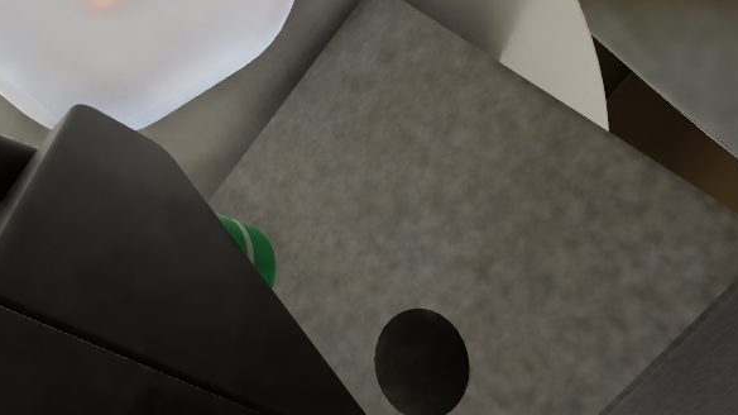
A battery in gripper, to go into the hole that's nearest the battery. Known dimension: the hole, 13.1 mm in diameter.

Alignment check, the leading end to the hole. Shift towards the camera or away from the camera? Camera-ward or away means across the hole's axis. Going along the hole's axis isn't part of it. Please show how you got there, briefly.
Leading end at [243, 274], hole at [419, 362]
Gap along the axis ≈ 31.8 mm
Pushed straight in, it lands at [418, 333]
Its miss has a component of 6.4 px away from the camera
Scale that way ≈ 7.34 px/mm
Offset = 6.4 / 7.34 = 0.9 mm
Final answer: towards

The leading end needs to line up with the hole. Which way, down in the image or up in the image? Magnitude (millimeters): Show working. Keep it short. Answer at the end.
Leading end at [243, 274], hole at [419, 362]
Gap along the axis ≈ 31.8 mm
Pushed straight in, it lands at [418, 333]
Its miss has a component of 27.6 px up in the image
Scale that way ≈ 8.22 px/mm
Offset = 27.6 / 8.22 = 3.4 mm
Final answer: 3.4 mm down

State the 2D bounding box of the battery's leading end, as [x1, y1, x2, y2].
[209, 227, 280, 324]

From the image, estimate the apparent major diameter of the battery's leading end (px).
99

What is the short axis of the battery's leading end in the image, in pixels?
69

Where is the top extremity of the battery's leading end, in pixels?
[254, 227]

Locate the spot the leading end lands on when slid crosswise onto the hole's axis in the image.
[240, 308]
